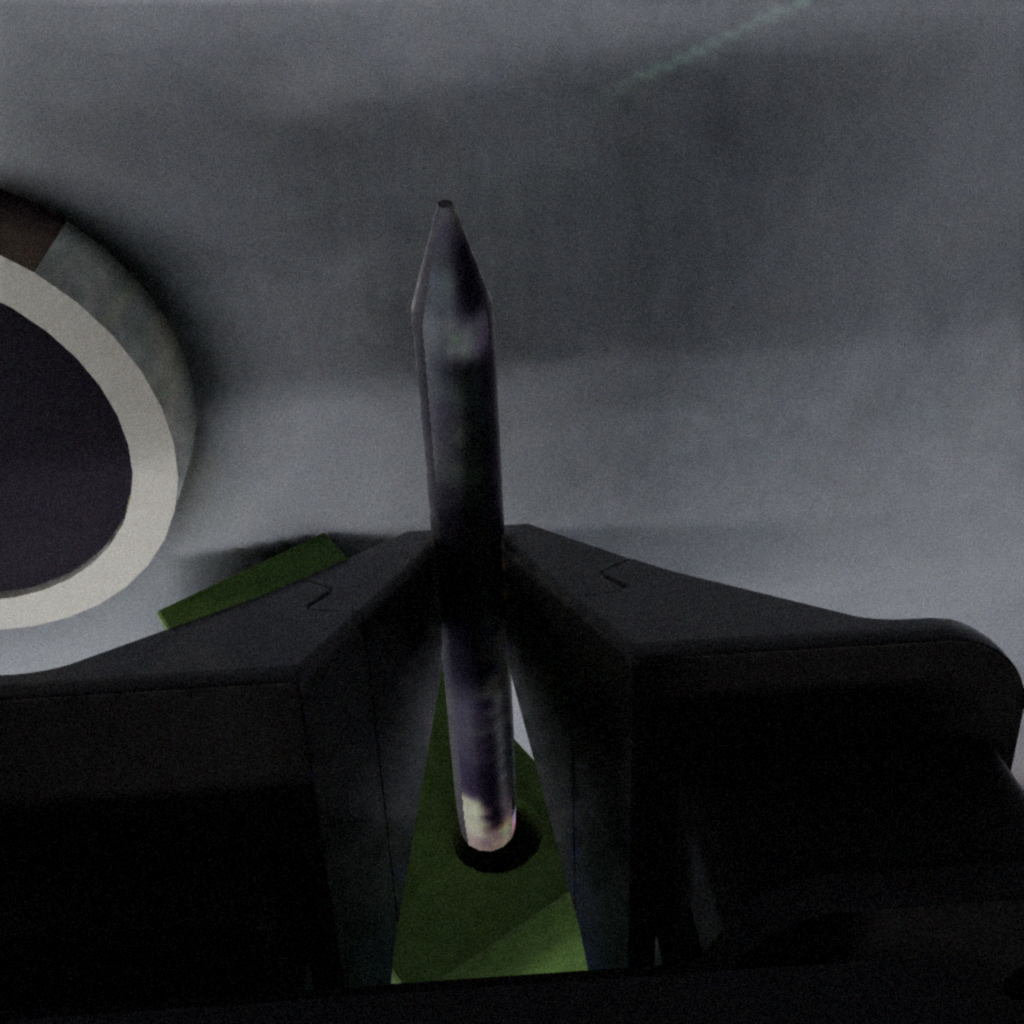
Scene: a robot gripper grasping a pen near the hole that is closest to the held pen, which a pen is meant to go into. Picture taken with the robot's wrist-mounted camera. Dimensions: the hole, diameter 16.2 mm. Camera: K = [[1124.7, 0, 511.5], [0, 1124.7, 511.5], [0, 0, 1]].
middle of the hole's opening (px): [497, 833]
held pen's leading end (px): [487, 829]
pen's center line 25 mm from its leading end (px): [482, 750]
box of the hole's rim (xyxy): [451, 795, 542, 872]
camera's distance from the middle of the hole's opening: 20.4 cm
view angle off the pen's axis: 29°
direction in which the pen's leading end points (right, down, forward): [0.02, 0.71, 0.71]
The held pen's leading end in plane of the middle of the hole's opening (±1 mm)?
yes
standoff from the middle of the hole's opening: 0.6 mm
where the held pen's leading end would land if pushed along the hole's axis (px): [488, 831]
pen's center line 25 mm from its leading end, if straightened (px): [471, 735]
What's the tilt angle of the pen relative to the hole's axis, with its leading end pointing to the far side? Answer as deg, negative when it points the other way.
7
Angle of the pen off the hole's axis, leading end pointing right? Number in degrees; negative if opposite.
-3
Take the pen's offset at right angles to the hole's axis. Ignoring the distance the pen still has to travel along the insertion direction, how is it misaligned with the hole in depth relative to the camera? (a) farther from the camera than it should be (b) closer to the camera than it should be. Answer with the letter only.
a
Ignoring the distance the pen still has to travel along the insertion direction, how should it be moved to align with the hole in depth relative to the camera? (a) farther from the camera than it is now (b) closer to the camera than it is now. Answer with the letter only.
b
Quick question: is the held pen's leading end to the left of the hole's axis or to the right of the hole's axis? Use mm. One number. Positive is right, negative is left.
-1.5
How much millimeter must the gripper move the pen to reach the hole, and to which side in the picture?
1.5 mm to the right
